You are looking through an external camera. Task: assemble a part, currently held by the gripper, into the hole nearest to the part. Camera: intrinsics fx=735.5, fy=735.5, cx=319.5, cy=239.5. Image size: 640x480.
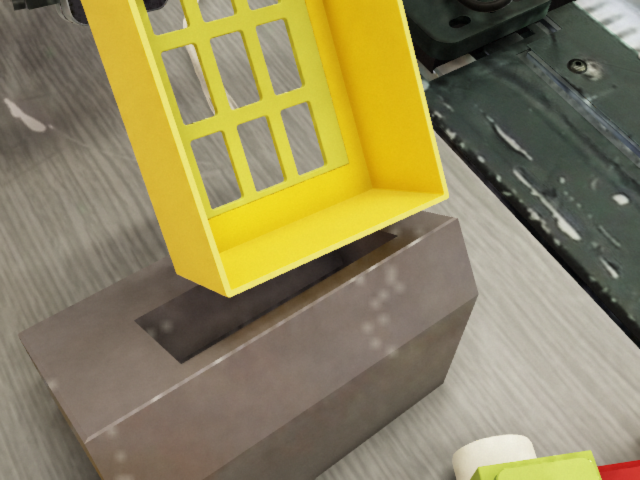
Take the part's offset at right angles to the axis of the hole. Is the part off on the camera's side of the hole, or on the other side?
the camera's side
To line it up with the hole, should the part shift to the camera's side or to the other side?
the other side
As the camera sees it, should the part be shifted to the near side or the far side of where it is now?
the far side
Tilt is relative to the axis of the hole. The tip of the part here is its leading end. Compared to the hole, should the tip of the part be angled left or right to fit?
Right.
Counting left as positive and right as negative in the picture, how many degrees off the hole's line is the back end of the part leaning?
-3°
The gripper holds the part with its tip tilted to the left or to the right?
The tip is tilted to the left.
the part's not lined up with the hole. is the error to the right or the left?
to the right
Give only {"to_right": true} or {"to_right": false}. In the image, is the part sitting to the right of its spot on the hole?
{"to_right": true}
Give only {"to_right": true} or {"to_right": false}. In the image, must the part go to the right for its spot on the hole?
{"to_right": false}
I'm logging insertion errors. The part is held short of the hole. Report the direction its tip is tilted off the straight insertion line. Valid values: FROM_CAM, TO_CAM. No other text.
TO_CAM
